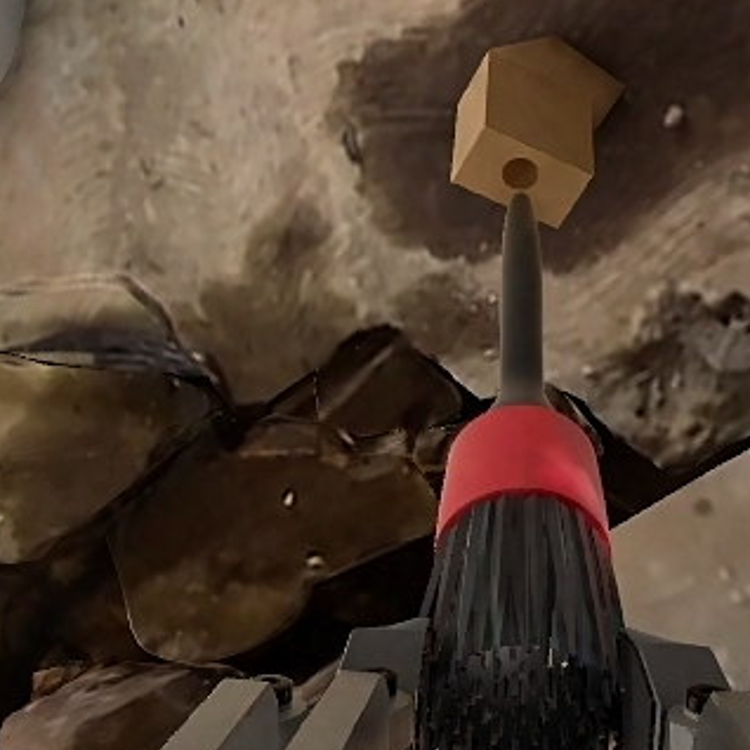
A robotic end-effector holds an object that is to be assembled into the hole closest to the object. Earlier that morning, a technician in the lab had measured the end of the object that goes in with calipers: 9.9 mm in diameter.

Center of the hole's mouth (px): [520, 173]
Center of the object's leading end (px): [520, 198]
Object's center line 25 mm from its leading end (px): [521, 232]
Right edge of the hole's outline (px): [539, 174]
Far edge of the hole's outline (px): [519, 189]
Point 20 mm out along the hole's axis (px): [519, 212]
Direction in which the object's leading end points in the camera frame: [0.01, -0.52, 0.86]
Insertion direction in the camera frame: [0.02, -0.68, 0.73]
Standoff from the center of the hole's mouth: 0.88 cm
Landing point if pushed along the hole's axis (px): [521, 181]
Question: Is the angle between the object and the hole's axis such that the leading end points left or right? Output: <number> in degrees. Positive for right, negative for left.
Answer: -1
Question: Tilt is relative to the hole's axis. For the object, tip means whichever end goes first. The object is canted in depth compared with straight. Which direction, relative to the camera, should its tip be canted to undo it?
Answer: Toward the camera
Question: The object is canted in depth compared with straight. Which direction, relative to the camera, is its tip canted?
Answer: Away from the camera
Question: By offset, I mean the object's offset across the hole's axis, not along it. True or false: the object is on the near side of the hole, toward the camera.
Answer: False
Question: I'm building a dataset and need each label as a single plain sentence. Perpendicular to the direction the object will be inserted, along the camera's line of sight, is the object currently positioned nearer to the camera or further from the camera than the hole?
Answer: It is positioned further from the camera.
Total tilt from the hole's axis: 12°
